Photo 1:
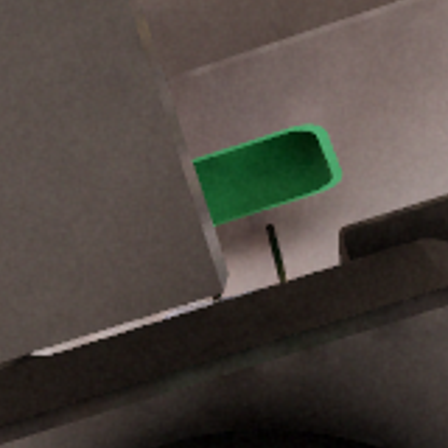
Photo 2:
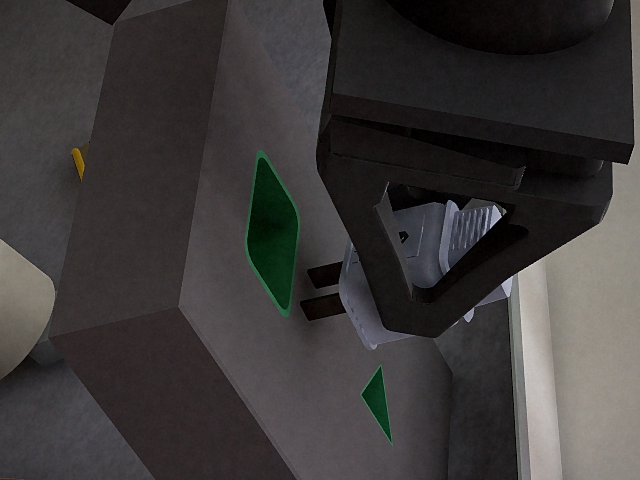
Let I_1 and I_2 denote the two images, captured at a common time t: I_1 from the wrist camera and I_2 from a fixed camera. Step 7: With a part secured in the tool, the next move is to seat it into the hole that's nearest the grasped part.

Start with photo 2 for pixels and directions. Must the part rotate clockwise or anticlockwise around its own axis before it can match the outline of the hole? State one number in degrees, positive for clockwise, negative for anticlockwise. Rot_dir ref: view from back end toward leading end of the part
-8
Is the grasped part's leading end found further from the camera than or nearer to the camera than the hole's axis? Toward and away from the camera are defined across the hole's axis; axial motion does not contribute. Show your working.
Photo 2: leading end at (307, 295), hole at (273, 233)
Photo 1: leading end at (238, 237), hole at (227, 188)
Let g be the gap along the axis, d the offset away from photo 2's camera, and s the offset downward in photo 2
s ≈ 17.8 mm
In photo 2 it looks 4.9 mm out along the axis: 0.93 g + 0.35 d - 0.01 s = 4.9
In photo 1 it looks -0.3 mm across the axis (right is positive): 0.82 d - 0.57 s = -0.3
Solving: g = 0.9 mm, d = 12.0 mm
=> further
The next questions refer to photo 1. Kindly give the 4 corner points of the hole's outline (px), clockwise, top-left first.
(104, 192), (312, 124), (336, 184), (154, 243)
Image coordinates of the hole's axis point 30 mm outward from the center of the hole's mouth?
(267, 348)
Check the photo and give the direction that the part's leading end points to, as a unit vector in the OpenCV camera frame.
[-0.23, -0.85, 0.47]
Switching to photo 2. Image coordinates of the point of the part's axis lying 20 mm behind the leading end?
(377, 279)
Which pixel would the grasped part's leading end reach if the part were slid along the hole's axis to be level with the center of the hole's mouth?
(305, 295)
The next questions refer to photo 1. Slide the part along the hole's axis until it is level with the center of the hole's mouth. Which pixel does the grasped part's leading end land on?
(237, 234)
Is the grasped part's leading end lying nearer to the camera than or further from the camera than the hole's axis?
further
